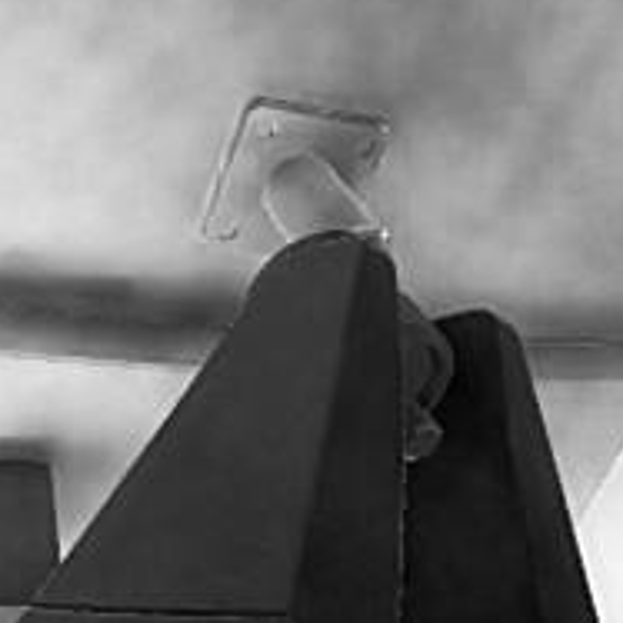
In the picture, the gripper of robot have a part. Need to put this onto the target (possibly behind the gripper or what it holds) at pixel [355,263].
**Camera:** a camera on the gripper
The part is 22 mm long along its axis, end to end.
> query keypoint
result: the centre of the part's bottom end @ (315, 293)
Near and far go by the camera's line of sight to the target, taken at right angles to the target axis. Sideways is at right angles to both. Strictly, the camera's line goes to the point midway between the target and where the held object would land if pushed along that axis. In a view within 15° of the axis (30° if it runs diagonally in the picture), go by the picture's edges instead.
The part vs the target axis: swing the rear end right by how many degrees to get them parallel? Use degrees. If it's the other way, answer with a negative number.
0.0

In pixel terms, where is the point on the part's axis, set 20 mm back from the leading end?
(410, 427)

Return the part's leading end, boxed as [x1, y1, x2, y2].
[242, 227, 386, 355]

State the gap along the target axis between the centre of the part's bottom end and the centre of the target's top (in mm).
3 mm

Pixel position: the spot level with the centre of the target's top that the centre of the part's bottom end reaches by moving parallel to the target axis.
(303, 275)

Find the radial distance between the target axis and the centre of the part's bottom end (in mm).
5 mm
